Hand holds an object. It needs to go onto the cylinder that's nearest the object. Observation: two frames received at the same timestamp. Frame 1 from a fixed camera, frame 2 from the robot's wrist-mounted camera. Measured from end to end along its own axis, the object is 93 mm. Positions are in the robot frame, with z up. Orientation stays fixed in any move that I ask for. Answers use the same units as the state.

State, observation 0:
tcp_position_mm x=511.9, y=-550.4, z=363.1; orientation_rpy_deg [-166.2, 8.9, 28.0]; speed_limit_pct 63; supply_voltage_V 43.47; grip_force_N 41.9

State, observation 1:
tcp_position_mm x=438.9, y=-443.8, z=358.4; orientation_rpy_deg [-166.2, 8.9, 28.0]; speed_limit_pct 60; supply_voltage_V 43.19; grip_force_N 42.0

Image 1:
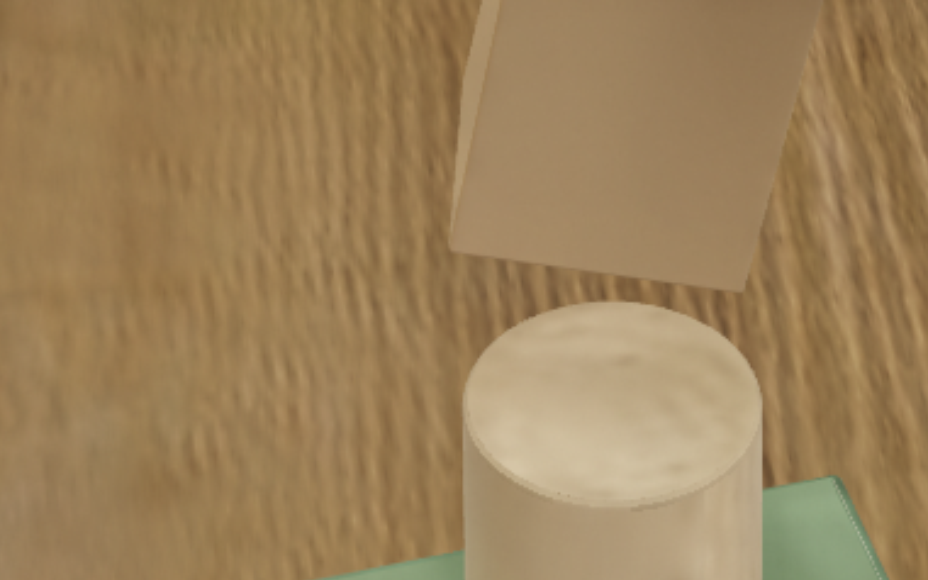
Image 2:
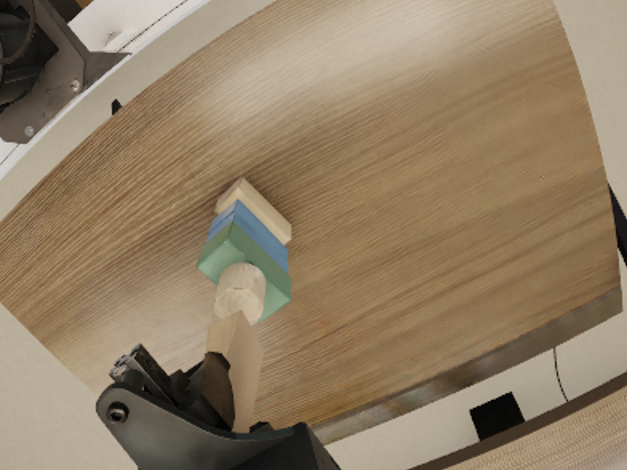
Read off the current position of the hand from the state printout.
x=438.9, y=-443.8, z=358.4
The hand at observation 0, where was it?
x=511.9, y=-550.4, z=363.1
